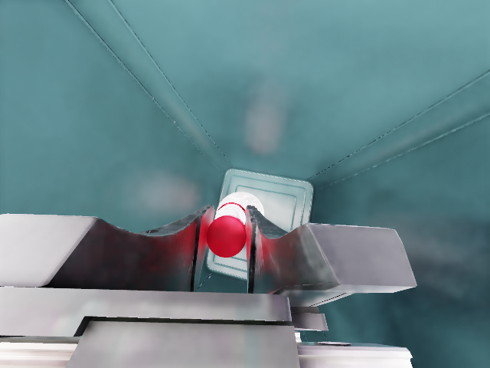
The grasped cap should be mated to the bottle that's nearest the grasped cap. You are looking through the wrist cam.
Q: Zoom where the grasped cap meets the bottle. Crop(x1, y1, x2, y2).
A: crop(160, 180, 270, 290)
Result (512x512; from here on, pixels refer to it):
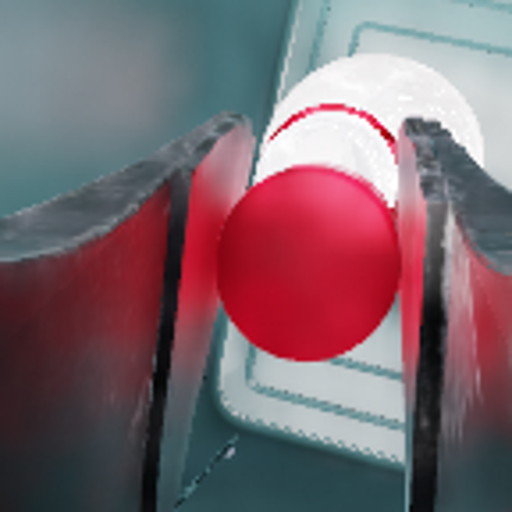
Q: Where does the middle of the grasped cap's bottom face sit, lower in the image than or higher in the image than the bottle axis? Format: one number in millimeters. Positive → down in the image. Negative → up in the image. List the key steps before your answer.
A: Leading end at (315, 250), bottle at (316, 185)
Gap along the axis ≈ 3.8 mm
Pushed straight on, it lands at (320, 246)
Its miss has a component of 61.0 px down in the image
Scale that way ≈ 5.49 px/mm
Offset = 61.0 / 5.49 = 11.1 mm
Answer: 11.1
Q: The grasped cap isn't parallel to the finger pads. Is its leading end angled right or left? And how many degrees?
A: right, 1°
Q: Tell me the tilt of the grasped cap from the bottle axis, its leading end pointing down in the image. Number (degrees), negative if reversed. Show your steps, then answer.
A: Leading end at (315, 250)
10 mm back along its center line: (309, 259)
If it were straight, that would be at (302, 261)
The difference has a component of 1.4 px up in the image
At about 6.21 px/mm, that's 1.4 / 6.21 = 0.2 mm
Its rear end leans asin(0.2 / 10) = 1° that way, so its leading end points down in the image
Answer: 1
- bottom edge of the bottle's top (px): (315, 254)
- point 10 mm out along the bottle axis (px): (304, 190)
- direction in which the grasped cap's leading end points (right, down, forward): [-0.01, 0.17, 0.99]
